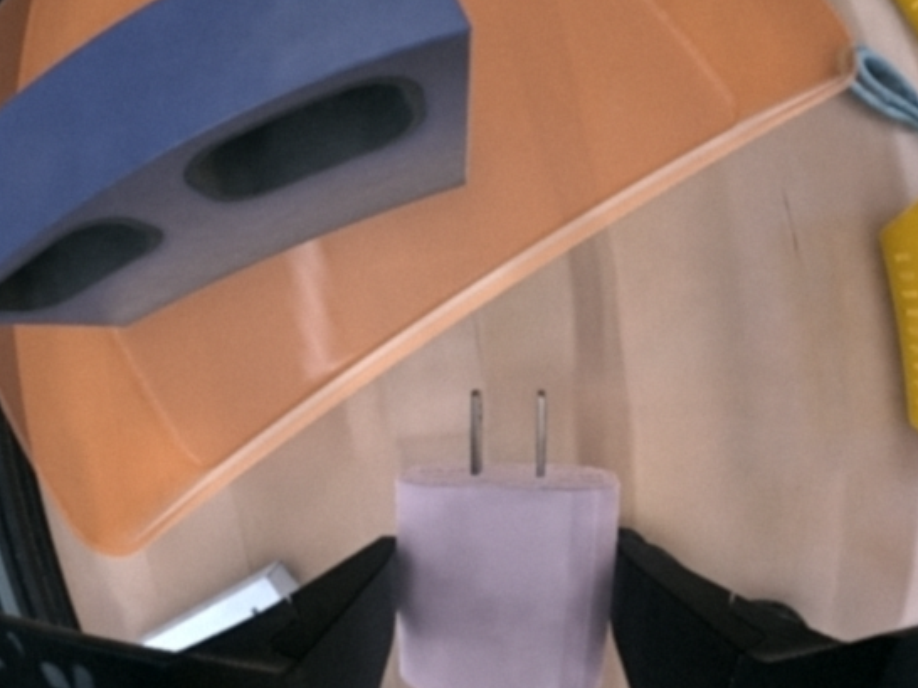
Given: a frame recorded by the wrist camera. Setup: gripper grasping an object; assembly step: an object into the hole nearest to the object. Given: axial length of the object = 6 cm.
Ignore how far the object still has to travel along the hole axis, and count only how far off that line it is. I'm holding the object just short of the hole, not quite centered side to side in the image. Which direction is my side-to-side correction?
Leftward.
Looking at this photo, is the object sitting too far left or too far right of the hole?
It's sitting too far right.
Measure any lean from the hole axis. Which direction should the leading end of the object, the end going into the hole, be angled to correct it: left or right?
left
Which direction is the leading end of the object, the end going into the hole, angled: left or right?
right
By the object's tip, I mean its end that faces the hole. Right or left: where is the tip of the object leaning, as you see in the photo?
right
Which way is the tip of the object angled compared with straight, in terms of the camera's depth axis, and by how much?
Away from the camera, 3°
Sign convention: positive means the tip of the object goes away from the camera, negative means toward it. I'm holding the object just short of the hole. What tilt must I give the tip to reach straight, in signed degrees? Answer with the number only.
-3
